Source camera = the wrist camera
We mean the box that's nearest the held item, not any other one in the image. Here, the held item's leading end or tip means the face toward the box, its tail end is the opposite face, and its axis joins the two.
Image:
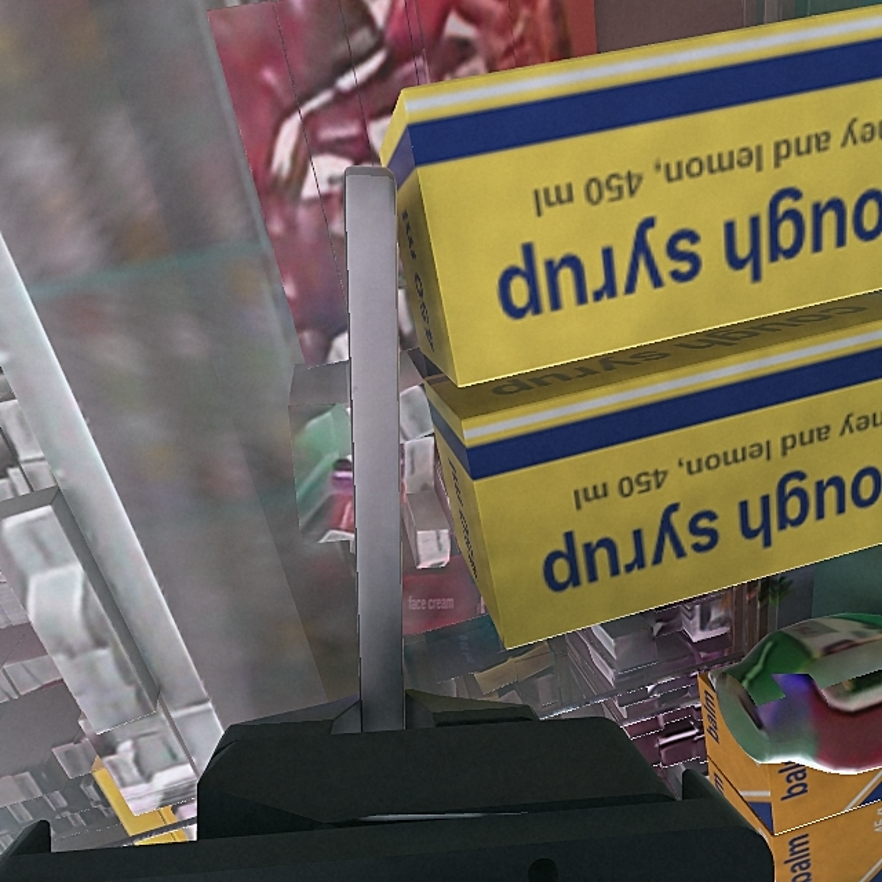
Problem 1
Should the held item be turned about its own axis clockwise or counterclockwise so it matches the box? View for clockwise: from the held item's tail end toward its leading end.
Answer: clockwise

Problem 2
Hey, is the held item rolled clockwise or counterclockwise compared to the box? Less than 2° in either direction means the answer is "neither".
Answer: counterclockwise

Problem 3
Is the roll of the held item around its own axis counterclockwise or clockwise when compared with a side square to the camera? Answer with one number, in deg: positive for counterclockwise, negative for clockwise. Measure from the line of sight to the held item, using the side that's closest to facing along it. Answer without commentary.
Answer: -17.9

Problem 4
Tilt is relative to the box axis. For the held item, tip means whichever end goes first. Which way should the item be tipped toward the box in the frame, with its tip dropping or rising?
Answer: rising

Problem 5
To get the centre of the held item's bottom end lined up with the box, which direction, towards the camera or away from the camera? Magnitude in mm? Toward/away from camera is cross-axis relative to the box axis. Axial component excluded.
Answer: Hard to tell from this view: probably between 8.0 mm away and 25.0 mm away. A closer look or another angle would help.

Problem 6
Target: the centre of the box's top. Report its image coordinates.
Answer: (458, 497)

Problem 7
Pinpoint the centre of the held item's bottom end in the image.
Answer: (398, 496)

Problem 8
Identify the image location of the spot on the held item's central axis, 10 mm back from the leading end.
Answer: (364, 497)

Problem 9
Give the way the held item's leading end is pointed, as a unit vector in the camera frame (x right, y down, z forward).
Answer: [1.00, -0.02, 0.10]

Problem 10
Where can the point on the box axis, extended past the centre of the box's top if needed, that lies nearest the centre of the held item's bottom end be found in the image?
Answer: (401, 511)

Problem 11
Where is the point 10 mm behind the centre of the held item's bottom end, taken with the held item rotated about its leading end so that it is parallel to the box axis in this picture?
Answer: (365, 504)

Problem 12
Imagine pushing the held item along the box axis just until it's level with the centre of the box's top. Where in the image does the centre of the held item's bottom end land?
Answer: (459, 480)

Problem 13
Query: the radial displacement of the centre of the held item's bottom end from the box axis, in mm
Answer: 13.6
